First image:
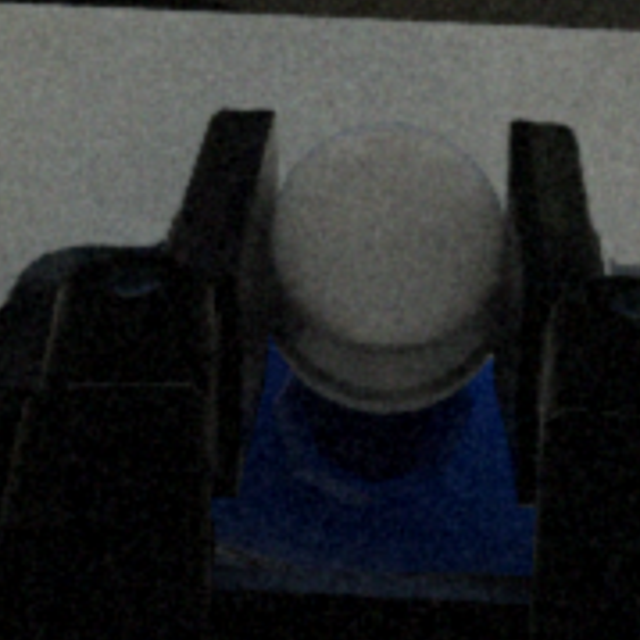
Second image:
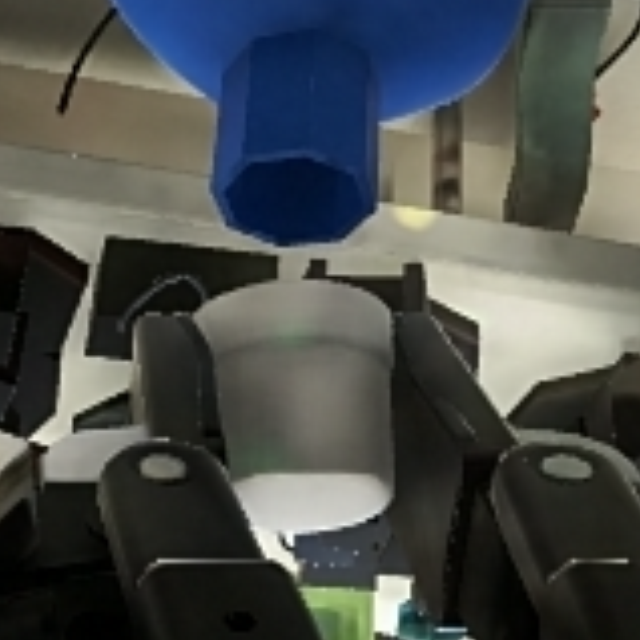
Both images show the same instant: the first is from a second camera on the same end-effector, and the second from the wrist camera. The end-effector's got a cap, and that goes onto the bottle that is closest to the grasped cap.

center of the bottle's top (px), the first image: (379, 399)
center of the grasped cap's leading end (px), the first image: (385, 285)
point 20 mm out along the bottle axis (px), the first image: (408, 380)
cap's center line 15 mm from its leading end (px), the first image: (386, 252)
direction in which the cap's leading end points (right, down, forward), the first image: [0.03, 0.40, 0.91]
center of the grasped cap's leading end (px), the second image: (286, 329)
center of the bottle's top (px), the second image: (293, 200)
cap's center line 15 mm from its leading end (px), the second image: (295, 441)
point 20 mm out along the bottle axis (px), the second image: (284, 340)
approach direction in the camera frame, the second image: [0.15, -0.85, 0.50]
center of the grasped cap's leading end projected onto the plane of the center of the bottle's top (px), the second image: (292, 248)
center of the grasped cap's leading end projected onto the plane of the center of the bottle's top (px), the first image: (369, 302)

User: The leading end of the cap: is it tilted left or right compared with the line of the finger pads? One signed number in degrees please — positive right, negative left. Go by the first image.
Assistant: -0.6

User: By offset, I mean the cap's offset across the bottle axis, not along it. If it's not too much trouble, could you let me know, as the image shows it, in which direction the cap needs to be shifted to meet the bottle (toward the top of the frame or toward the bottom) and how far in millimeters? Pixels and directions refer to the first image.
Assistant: Toward the bottom of the frame, 10 mm

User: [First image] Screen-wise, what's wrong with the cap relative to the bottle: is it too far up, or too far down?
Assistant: It's too far up on the screen.

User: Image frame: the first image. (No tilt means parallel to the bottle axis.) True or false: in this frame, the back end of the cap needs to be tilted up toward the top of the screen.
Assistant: False

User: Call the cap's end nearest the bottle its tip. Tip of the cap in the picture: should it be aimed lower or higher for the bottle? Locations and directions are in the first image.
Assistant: higher

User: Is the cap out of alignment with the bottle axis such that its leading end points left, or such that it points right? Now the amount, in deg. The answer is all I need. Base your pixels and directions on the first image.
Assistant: 7.5 degrees right

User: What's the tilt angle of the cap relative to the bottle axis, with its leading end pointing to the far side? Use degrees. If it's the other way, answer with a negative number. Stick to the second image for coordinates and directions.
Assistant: -3.9

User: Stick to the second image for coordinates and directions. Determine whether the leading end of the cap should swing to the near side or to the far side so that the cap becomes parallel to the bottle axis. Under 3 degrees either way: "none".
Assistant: far side
